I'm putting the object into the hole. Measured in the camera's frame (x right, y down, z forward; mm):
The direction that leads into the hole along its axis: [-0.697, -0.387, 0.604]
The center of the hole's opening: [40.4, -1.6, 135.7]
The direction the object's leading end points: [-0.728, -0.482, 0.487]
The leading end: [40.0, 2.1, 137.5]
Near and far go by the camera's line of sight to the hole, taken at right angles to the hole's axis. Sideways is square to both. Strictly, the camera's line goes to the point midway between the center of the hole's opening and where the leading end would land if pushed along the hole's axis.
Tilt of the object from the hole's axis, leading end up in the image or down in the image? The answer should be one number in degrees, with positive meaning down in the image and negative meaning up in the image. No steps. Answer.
-5.0

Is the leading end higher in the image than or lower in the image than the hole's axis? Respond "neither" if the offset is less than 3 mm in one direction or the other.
Lower

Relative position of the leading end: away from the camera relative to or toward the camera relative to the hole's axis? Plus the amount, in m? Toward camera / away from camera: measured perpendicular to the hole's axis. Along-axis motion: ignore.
Away, 0.002 m

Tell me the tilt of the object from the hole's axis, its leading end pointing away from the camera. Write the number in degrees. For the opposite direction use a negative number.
-7.3
